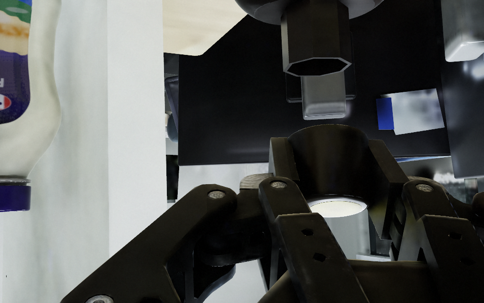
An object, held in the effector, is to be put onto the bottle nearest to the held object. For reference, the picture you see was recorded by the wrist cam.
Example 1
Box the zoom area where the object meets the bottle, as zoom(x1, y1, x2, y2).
zoom(190, 10, 420, 240)
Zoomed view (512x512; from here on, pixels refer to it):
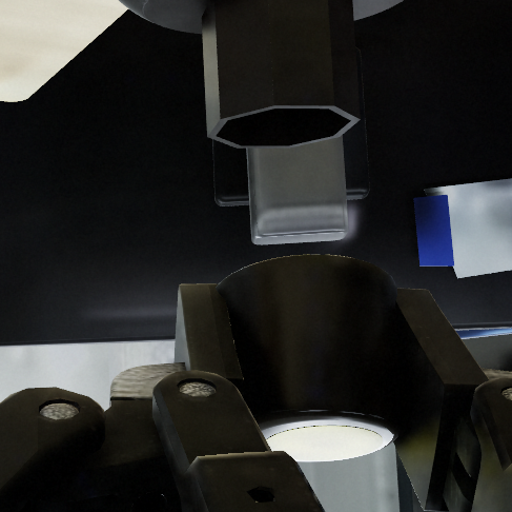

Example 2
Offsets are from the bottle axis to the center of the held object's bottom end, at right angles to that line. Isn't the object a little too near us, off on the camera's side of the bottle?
No

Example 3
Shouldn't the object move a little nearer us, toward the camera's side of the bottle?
Yes

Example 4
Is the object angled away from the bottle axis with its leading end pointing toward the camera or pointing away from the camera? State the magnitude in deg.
19° away

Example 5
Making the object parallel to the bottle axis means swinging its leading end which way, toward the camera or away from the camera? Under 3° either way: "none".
Toward

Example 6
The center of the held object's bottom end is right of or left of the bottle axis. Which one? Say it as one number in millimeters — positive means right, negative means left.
+1.8

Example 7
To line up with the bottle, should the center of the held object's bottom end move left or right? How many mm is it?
1.8 mm left

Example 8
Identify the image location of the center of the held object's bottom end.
(302, 296)

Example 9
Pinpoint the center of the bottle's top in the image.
(282, 128)

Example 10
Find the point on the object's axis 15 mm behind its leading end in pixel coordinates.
(307, 376)

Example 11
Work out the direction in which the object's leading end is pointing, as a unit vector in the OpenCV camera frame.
[0.02, -0.91, 0.42]

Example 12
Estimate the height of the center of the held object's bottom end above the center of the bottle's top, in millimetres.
29.2
